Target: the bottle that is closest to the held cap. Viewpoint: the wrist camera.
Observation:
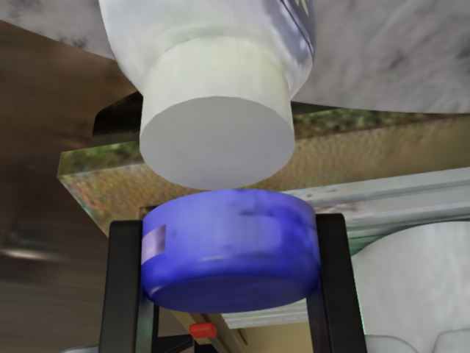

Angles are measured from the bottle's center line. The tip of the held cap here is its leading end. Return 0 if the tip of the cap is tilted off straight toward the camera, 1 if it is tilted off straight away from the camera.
0
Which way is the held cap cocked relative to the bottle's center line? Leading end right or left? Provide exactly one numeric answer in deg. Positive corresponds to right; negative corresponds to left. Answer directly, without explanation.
-1
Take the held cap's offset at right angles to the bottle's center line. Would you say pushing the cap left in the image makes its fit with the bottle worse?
No
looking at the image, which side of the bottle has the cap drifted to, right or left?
right
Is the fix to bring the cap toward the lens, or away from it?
Toward the lens, 8.4 mm.
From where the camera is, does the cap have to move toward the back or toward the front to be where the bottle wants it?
front
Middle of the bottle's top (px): (217, 149)
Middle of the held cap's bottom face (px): (229, 222)
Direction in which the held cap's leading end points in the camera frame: [-0.05, -0.89, 0.45]
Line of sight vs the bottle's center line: 53°
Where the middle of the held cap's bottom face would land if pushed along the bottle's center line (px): (227, 169)
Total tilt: 8°
